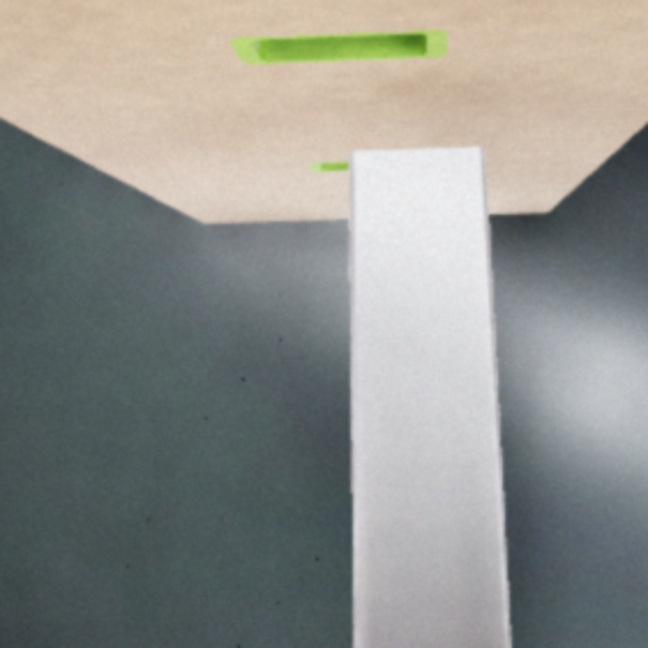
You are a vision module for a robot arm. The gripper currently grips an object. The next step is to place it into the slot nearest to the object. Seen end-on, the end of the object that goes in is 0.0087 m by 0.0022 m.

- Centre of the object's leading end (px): (417,150)
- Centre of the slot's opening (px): (341,48)
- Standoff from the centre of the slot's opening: 5 mm
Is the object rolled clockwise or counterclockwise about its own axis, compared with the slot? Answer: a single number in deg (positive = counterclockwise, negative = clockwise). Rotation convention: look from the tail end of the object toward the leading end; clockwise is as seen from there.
2
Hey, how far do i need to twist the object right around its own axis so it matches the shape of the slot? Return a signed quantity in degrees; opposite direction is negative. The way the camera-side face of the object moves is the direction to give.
2
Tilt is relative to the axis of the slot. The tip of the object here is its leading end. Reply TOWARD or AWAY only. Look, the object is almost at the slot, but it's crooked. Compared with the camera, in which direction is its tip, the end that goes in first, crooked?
TOWARD
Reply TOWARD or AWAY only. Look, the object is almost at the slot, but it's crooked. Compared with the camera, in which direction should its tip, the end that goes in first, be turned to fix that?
AWAY
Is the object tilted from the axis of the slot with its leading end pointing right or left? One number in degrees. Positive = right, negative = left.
1
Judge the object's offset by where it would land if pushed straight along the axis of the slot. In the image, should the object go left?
Yes
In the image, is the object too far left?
No
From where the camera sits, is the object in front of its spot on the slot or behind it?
behind
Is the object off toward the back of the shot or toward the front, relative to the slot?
Toward the back
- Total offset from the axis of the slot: 6 mm
